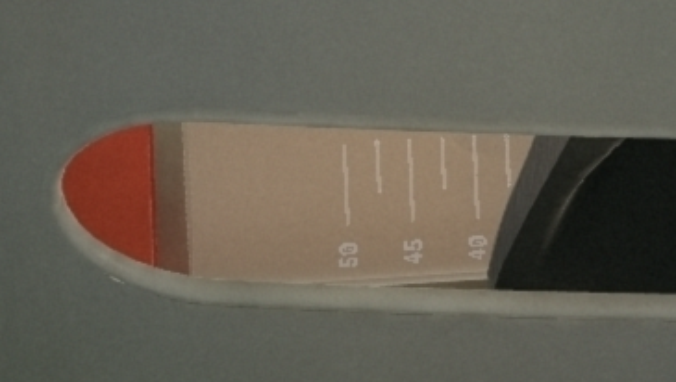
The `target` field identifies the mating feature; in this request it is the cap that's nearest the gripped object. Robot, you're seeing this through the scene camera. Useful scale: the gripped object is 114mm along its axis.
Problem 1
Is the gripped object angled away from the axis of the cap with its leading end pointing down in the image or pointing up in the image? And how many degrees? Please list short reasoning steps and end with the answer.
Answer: Leading end at [187, 182]
30 mm back along its center line: [417, 170]
If it were straight, that would be at [416, 173]
The difference has a component of 3.1 px up in the image
At about 7.61 px/mm, that's 3.1 / 7.61 = 0.4 mm
Its tail end leans asin(0.4 / 30) = 1° that way, so its leading end points down in the image
Answer: Down, 1°

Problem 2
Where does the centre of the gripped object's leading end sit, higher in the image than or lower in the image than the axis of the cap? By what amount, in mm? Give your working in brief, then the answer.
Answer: Leading end at [187, 182], cap at [152, 175]
Gap along the axis ≈ 4.6 mm
Pushed straight in, it lands at [152, 183]
Its miss has a component of 7.8 px down in the image
Scale that way ≈ 7.66 px/mm
Offset = 7.8 / 7.66 = 1.0 mm
Answer: Lower, 1.0 mm

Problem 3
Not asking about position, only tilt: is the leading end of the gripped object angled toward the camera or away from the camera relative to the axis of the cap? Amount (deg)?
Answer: Away, 1°

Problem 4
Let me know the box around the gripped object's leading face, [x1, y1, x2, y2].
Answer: [181, 68, 193, 296]

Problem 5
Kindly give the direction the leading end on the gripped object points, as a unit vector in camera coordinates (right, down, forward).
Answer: [-0.99, 0.05, -0.10]

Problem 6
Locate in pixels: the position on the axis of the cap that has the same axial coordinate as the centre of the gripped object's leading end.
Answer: [187, 174]
